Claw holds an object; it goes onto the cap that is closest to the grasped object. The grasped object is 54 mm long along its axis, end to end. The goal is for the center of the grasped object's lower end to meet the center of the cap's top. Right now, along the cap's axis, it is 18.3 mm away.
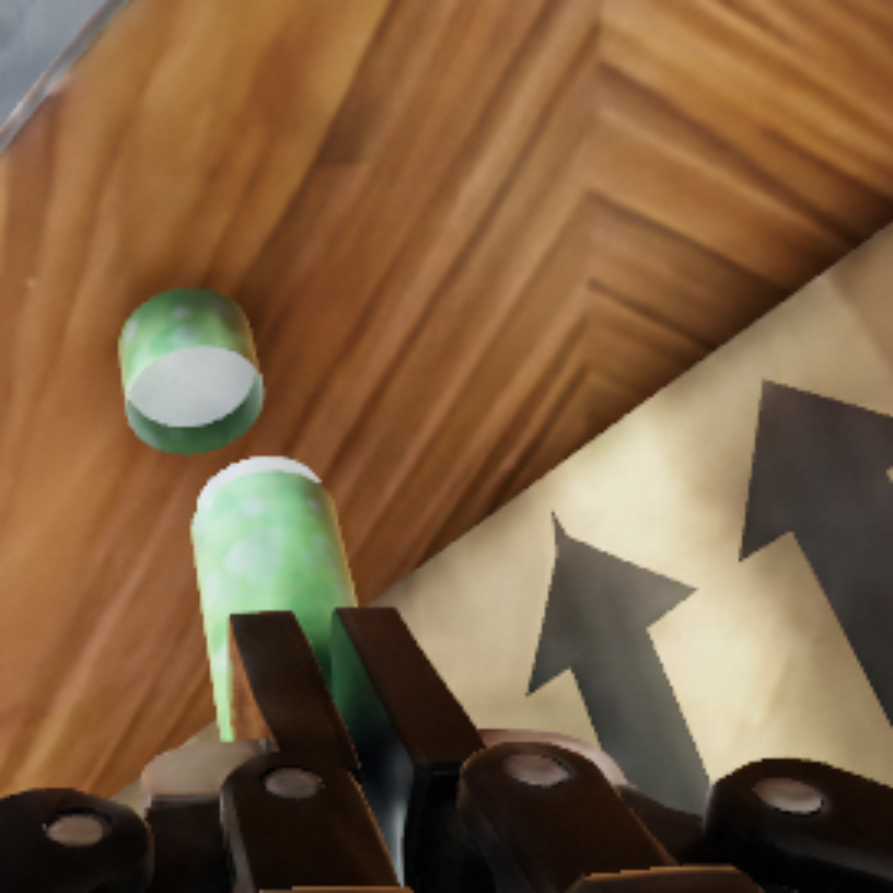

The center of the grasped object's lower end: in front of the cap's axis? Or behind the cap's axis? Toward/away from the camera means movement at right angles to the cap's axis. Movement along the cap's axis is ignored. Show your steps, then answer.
Leading end at (258, 498), cap at (191, 379)
Gap along the axis ≈ 18.3 mm
Pushed straight on, it lands at (239, 406)
Its miss has a component of 35.6 px away from the viewer
Scale that way ≈ 5.72 px/mm
Offset = 35.6 / 5.72 = 6.2 mm
Answer: Behind
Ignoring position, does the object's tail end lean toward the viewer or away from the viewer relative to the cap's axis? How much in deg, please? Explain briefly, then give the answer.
If it were straight, the object would be seen about 44° from end-on
It's seen about 45° from end-on
Its tail end leans 45 - 44 = 1° away from the viewer, so its leading end points toward the viewer
Answer: Away, 1 degree
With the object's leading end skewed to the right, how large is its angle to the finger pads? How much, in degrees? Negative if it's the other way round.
-1
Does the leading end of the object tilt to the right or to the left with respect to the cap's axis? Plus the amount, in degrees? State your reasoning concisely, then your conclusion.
Leading end at (258, 498)
10 mm back along its center line: (269, 554)
If it were straight, that would be at (269, 553)
The difference has a component of 0.2 px to the left
At about 8.19 px/mm, that's 0.2 / 8.19 = 0.0 mm
Its tail end leans asin(0.0 / 10) = 0° that way
Answer: 0 degrees
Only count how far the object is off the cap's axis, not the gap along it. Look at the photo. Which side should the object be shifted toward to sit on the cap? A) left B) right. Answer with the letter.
A
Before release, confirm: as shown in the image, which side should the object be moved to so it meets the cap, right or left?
Left
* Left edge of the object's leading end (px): (195, 510)
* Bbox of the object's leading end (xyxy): [195, 450, 321, 542]
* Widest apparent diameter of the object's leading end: 128 px
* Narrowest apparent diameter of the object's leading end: 90 px
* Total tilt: 1 degree
